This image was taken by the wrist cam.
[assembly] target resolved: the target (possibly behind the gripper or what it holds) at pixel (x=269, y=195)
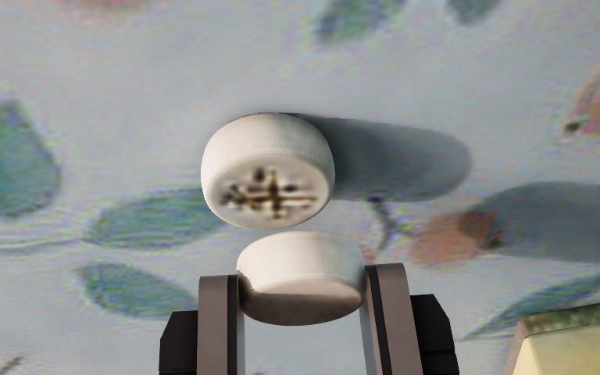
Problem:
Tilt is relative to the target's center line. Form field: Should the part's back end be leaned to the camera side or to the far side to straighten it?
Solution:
The back end should be leaned 7° to the camera side.
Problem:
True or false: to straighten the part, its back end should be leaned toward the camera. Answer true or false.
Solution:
true
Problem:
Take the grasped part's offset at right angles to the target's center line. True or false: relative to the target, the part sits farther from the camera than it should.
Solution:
True
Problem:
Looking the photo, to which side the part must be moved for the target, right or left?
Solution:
Left
